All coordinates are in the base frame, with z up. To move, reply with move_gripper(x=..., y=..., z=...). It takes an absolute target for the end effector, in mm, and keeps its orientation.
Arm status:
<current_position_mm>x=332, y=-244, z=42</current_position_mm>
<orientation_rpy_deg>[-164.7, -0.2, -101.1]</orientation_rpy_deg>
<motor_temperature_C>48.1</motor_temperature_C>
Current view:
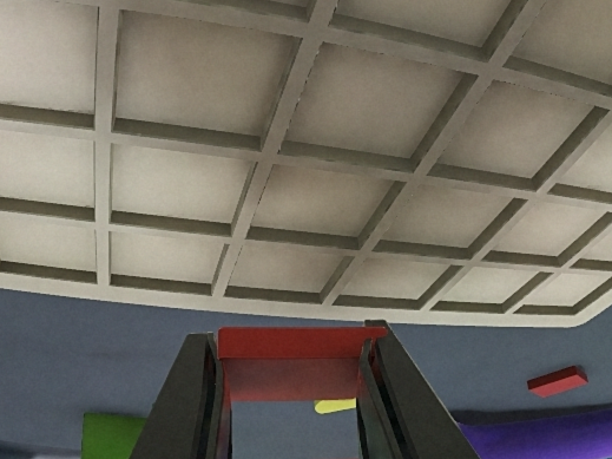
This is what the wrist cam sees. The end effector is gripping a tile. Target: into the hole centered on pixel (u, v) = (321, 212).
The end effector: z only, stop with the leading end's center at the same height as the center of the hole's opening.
move_gripper(x=332, y=-244, z=8)
